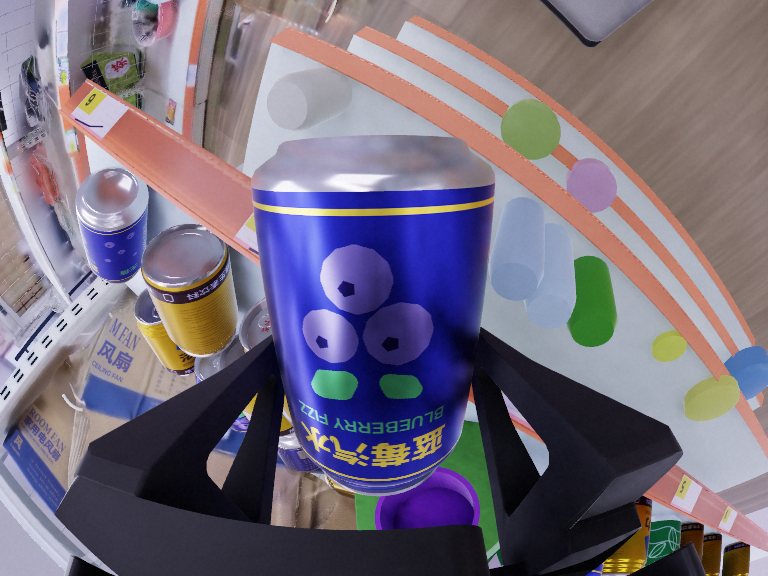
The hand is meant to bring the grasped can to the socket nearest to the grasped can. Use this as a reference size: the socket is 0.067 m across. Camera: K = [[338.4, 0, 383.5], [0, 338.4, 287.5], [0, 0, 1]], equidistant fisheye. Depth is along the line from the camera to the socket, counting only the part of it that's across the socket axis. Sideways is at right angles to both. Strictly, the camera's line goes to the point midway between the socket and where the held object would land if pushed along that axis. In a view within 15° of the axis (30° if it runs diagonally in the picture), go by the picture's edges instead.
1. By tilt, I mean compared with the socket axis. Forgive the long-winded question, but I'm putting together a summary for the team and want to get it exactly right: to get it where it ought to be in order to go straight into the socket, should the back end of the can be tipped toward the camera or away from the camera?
Toward
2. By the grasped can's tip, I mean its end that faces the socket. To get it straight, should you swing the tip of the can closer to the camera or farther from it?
farther
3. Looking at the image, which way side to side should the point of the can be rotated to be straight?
Right
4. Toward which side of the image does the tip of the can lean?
Left
